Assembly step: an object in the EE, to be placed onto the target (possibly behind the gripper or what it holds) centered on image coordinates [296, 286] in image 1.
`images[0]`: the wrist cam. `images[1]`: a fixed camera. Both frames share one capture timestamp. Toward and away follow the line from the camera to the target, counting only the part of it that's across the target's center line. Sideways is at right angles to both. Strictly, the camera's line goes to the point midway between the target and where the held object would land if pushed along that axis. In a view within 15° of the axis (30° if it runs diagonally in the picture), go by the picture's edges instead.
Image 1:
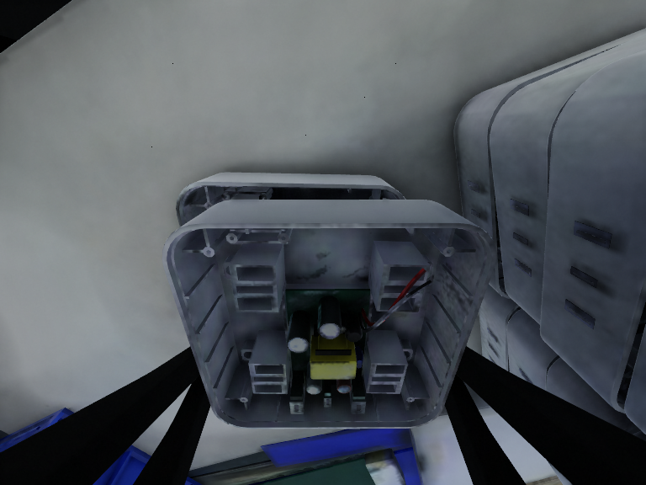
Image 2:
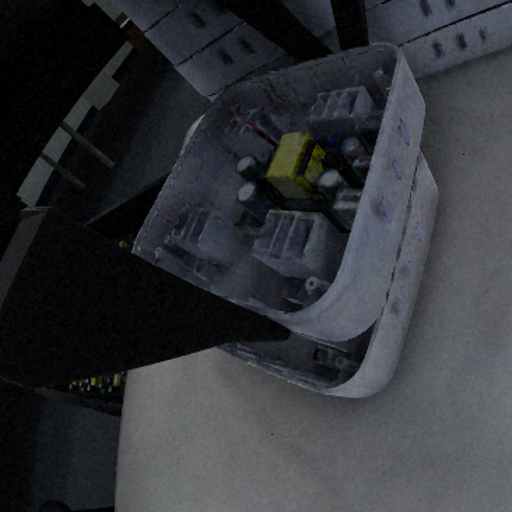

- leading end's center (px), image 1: (327, 304)
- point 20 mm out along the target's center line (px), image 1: (291, 317)
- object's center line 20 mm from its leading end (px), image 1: (328, 342)
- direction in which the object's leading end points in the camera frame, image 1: [0.00, -0.43, 0.90]
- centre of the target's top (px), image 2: (283, 240)
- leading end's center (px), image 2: (289, 196)
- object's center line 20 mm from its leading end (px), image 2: (256, 164)
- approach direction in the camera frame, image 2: [0.52, 0.57, 0.64]
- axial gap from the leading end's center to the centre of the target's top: 9.0 mm
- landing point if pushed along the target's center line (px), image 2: (302, 208)
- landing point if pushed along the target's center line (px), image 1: (326, 291)

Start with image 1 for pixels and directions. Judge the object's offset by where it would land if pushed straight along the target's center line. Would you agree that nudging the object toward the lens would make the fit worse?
No

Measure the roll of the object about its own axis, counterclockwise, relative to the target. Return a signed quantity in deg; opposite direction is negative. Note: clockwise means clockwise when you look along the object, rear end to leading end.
1

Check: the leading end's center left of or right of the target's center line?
right

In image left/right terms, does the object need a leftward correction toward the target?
Yes

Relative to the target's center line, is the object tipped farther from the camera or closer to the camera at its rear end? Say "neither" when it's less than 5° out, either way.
neither

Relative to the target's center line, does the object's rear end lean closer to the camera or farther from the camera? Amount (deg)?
0°

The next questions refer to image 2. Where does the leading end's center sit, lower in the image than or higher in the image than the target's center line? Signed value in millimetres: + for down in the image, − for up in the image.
-14.1

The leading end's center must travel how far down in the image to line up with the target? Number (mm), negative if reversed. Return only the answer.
14.1

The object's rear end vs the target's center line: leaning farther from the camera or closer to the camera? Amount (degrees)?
0°
